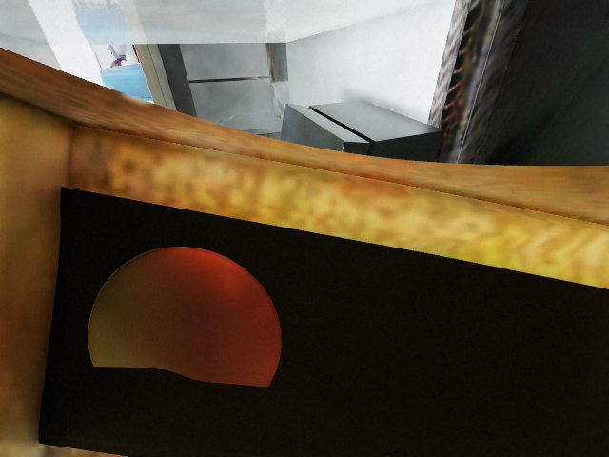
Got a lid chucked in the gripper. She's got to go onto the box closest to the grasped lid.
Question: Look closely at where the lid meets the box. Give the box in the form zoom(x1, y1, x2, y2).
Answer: zoom(170, 50, 430, 310)
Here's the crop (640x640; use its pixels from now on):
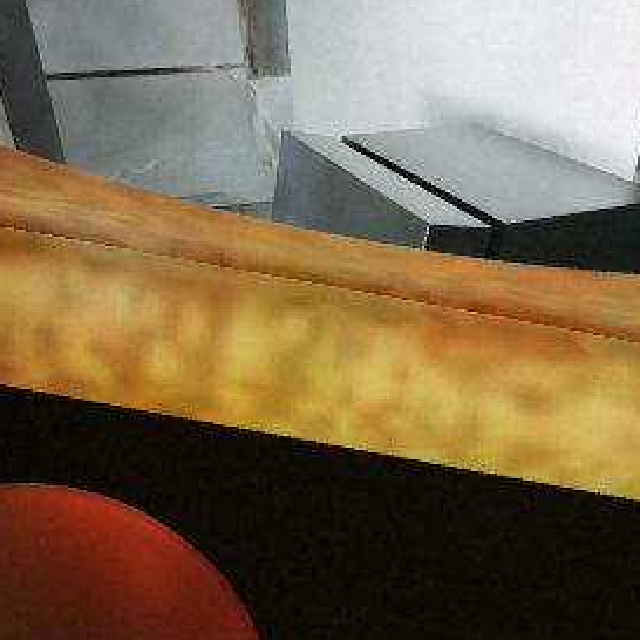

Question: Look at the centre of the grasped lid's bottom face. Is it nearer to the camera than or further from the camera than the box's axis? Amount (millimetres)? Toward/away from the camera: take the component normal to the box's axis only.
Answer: Further, 1.0 mm

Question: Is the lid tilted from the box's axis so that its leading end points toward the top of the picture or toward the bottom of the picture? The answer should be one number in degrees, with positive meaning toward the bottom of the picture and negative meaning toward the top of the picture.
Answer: 9

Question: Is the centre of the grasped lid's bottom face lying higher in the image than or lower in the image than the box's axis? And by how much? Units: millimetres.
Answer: Higher, 1.1 mm

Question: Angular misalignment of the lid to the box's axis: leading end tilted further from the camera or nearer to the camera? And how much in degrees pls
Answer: Further, 6 degrees

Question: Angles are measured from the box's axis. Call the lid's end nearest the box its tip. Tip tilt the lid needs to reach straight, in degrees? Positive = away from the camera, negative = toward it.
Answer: -6°
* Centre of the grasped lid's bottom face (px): (361, 322)
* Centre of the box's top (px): (396, 318)
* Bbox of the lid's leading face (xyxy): [289, 135, 493, 521]
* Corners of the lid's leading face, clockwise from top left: (329, 135), (493, 228), (396, 521), (289, 373)
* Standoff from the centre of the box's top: 13.2 mm
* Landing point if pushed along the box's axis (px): (394, 315)
